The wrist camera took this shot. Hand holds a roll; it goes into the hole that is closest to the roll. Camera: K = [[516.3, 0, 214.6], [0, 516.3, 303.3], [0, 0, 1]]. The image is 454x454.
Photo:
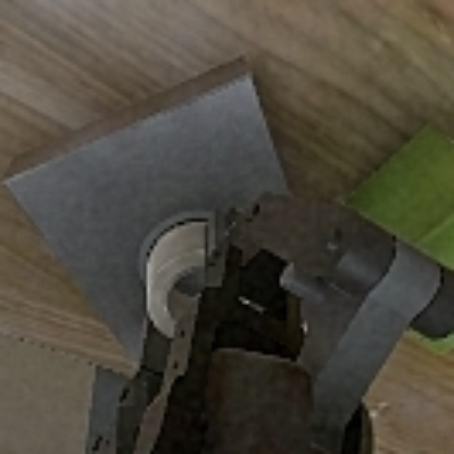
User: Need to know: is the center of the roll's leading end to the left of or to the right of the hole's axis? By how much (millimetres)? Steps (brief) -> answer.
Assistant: Leading end at [200, 268], hole at [199, 264]
Gap along the axis ≈ 5.6 mm
Pushed straight in, it lands at [199, 260]
Its miss has a component of 0.0 px to the left
Scale that way ≈ 2.55 px/mm
Offset = 0.0 / 2.55 = 0.0 mm
=> 0.0 mm
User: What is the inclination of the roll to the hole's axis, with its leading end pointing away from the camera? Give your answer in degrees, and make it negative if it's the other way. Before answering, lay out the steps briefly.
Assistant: Leading end at [200, 268]
10 mm back along its center line: [201, 282]
If it were straight, that would be at [201, 284]
The difference has a component of 1.8 px nearer to the camera
At about 2.18 px/mm, that's 1.8 / 2.18 = 0.8 mm
Its back end leans asin(0.8 / 10) = 5° that way, so its leading end points further from the camera
=> 5
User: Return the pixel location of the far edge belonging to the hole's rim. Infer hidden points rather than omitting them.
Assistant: [204, 304]
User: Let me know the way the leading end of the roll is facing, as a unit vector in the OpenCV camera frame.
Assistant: [-0.09, -0.56, 0.82]
